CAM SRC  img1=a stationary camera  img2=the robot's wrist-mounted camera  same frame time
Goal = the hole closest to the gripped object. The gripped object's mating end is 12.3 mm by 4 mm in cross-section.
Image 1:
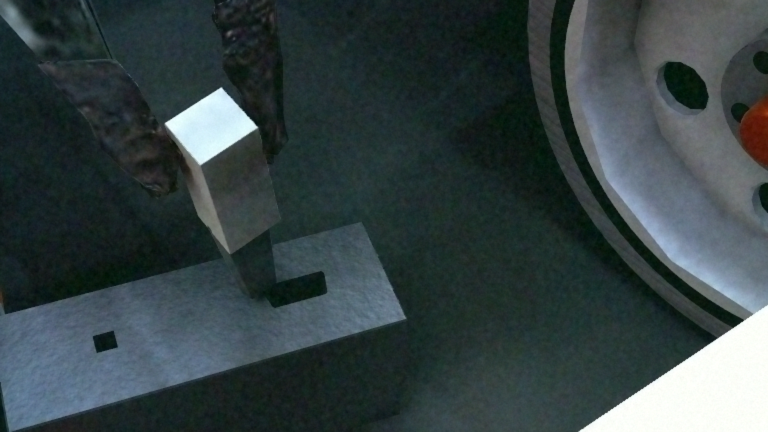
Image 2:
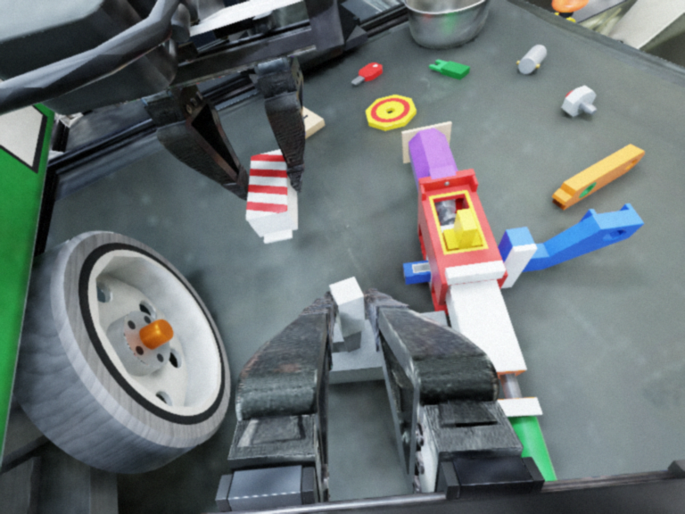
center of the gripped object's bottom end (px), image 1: [260, 286]
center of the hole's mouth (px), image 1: [296, 289]
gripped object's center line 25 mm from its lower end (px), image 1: [244, 234]
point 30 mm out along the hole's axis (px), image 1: [292, 206]
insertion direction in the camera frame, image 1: [-0.04, 0.64, 0.77]
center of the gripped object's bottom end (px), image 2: [353, 347]
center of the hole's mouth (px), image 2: [341, 346]
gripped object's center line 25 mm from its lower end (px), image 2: [351, 330]
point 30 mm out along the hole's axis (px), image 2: [330, 333]
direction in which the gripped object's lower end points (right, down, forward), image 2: [0.08, 0.64, 0.77]
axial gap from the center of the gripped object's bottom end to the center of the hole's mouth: 2.1 mm
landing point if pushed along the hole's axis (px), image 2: [353, 348]
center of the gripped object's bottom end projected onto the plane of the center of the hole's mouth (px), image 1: [261, 292]

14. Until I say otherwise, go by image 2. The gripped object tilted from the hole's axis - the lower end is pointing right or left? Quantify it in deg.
7° left

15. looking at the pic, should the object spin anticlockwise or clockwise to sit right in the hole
clockwise

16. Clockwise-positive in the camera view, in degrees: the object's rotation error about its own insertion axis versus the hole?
-18°

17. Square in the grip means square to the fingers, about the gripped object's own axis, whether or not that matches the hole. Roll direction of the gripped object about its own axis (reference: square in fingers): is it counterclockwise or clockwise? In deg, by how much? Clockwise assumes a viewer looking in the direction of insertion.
16° counterclockwise

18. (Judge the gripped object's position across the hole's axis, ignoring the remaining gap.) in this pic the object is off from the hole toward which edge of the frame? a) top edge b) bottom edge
b

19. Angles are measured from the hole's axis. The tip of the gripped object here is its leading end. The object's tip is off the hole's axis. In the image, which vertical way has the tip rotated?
Down

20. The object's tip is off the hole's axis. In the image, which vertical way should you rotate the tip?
Up

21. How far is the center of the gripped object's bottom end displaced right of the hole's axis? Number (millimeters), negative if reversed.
+8.0

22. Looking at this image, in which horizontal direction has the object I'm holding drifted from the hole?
To the right.
